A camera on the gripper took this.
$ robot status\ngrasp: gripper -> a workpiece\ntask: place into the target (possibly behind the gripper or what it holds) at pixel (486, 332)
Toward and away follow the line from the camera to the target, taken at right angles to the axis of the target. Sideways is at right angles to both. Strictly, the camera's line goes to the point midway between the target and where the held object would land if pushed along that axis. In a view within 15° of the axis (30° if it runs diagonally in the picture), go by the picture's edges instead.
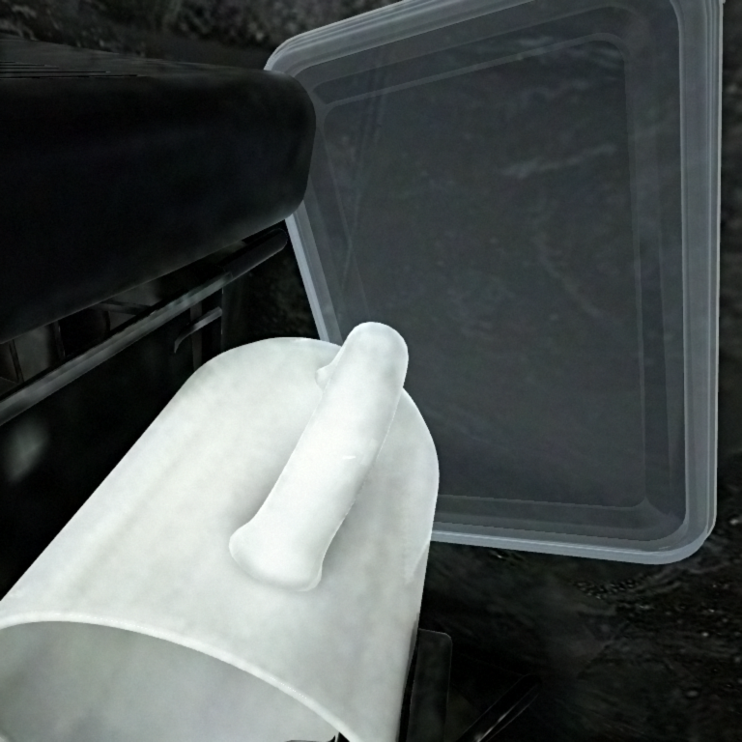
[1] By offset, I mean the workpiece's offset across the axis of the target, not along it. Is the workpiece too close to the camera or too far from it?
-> Too far
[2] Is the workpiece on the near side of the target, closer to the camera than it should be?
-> No
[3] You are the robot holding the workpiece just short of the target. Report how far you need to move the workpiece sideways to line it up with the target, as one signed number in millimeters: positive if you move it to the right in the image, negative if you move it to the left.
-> +28 mm
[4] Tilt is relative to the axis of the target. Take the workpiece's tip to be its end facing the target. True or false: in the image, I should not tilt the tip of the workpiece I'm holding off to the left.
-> True
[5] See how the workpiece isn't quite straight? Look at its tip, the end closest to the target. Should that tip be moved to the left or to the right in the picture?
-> Right
